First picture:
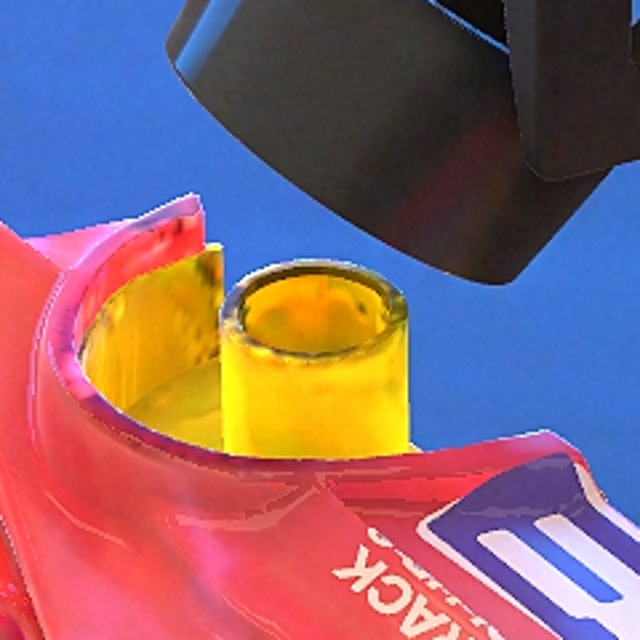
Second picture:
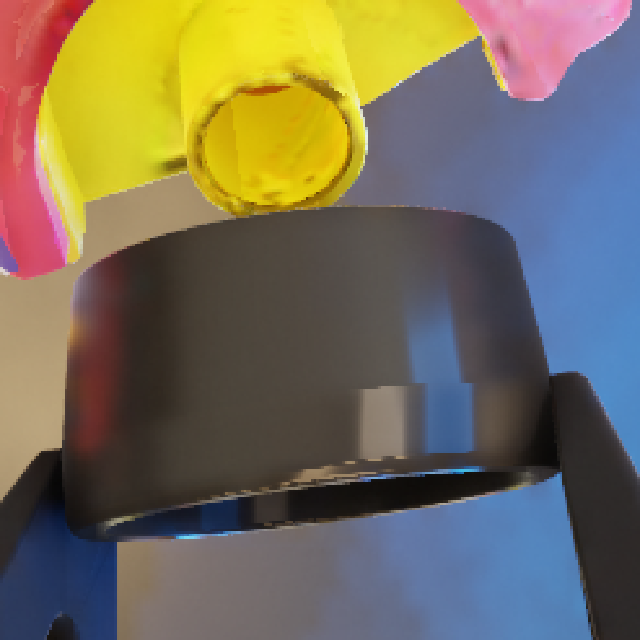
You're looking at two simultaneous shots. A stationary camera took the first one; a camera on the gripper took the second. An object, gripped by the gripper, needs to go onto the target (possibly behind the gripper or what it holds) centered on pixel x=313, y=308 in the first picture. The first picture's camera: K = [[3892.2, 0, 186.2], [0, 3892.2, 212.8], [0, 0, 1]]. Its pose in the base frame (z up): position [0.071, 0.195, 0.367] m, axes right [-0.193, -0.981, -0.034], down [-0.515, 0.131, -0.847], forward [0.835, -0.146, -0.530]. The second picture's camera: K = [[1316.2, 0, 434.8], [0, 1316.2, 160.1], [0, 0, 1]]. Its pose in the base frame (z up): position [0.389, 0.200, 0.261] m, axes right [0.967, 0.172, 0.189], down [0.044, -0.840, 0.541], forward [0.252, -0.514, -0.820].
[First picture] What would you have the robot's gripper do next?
Tilt the object's back end 35° to the left and 15° toward the viewer, pivoting on its leading end. Shift the object 3 mm to the left and 2 mm toward the viewer. Then slide it straight on.
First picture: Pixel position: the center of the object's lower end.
[341, 158]
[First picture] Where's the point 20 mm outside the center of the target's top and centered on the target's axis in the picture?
[310, 147]
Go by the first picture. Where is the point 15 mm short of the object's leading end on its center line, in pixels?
[421, 41]
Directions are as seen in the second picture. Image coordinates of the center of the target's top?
[277, 150]
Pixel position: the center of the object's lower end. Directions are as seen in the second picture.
[298, 273]
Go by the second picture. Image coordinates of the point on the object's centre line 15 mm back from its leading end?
[313, 422]
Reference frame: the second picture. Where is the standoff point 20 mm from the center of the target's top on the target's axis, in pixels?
[296, 259]
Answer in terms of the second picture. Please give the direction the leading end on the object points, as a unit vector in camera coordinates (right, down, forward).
[-0.13, -0.94, 0.32]
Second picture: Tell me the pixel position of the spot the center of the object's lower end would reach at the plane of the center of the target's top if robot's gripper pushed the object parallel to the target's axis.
[281, 176]
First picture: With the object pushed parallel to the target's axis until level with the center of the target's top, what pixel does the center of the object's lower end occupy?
[343, 300]
